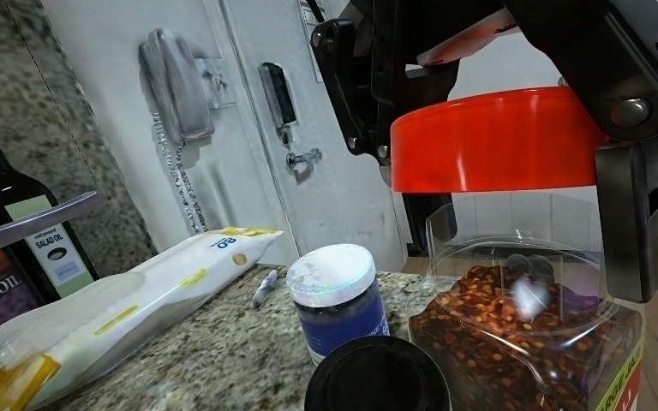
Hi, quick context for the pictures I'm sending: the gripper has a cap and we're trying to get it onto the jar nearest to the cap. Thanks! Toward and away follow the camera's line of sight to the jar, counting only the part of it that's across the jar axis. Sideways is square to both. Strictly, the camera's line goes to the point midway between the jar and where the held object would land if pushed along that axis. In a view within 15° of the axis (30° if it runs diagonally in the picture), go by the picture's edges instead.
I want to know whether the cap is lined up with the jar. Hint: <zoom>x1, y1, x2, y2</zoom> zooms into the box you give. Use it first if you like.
<zoom>278, 20, 658, 400</zoom>
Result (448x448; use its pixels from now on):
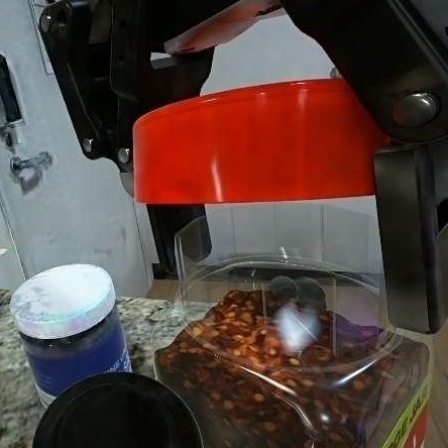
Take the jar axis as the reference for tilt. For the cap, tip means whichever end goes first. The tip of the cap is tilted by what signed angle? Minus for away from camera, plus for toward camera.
+17.0°
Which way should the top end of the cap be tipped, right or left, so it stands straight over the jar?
It should be tipped left.
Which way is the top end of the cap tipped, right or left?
It's tipped right.
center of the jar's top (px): (269, 234)
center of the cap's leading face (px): (244, 197)
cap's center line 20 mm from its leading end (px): (242, 120)
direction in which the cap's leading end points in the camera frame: [0.06, 1.00, 0.08]
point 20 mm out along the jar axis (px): (265, 162)
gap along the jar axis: 11.5 mm
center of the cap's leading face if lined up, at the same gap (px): (267, 194)
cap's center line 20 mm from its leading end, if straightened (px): (237, 120)
